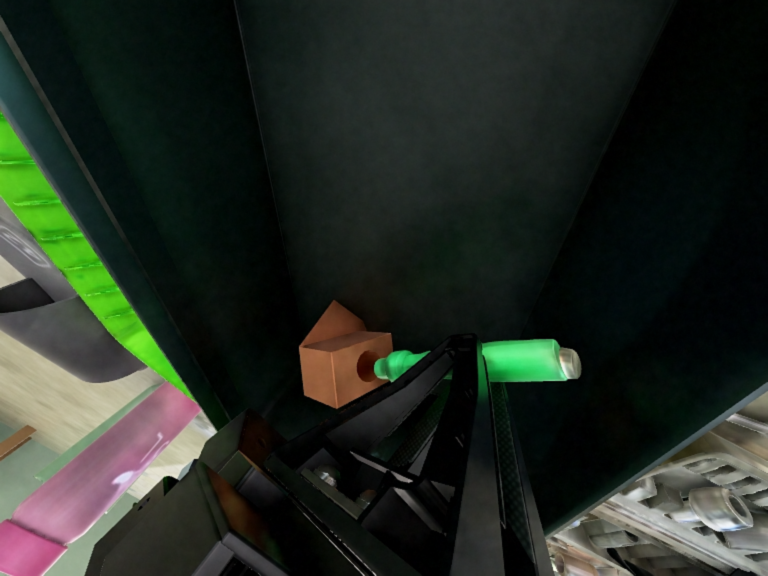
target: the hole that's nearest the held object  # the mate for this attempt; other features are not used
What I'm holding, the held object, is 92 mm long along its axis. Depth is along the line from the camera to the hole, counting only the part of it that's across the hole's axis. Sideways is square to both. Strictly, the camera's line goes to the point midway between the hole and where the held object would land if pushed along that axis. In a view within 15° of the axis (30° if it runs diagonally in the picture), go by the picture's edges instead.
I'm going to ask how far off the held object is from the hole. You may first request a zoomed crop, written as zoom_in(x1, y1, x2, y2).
zoom_in(310, 330, 410, 430)
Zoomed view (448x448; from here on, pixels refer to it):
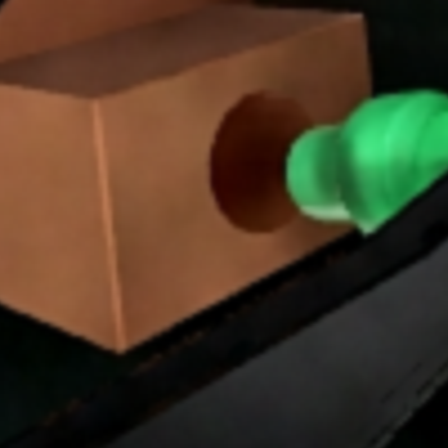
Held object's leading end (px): (319, 173)
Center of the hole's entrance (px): (266, 160)
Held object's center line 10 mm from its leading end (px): (375, 171)
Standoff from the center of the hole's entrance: 10.8 mm
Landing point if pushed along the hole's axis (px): (261, 162)
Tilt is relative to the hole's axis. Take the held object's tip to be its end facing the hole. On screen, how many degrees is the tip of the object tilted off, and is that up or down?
9°, down
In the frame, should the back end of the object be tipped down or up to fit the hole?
down
